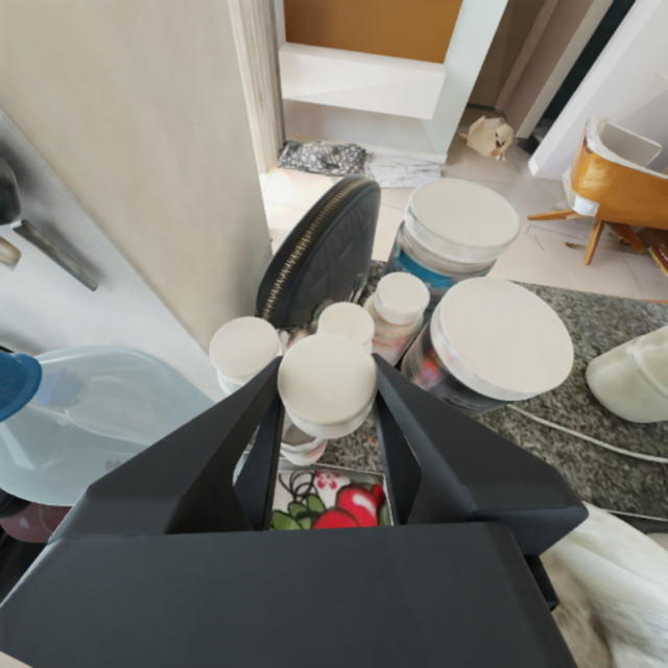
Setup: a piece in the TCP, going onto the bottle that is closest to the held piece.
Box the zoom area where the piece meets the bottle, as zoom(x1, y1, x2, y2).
zoom(220, 310, 450, 540)
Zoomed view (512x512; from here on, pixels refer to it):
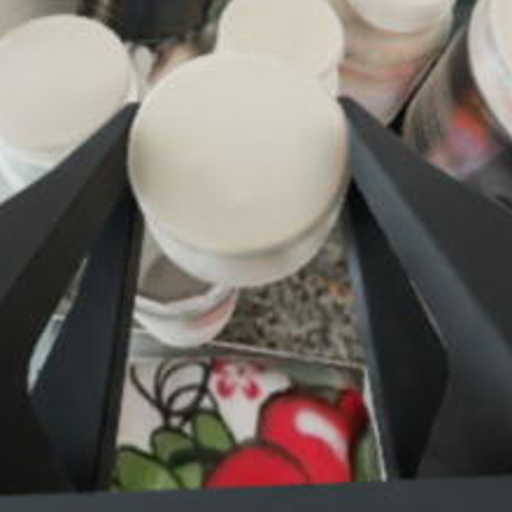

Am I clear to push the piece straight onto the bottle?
No. Tilt the piece's top 4° to the right and 4° toward the bottom of the picture, pivoting on its lower end. Move the piece 14.9 mm to the left and 3.7 mm toward the bottom of the picture. Then guide it straight on.
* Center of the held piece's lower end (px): (241, 187)
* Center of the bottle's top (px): (171, 221)
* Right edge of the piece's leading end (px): (338, 186)
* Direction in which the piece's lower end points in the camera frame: [0.00, 0.56, 0.83]
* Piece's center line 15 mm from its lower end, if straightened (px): (245, 162)
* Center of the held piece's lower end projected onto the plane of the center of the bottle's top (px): (238, 205)
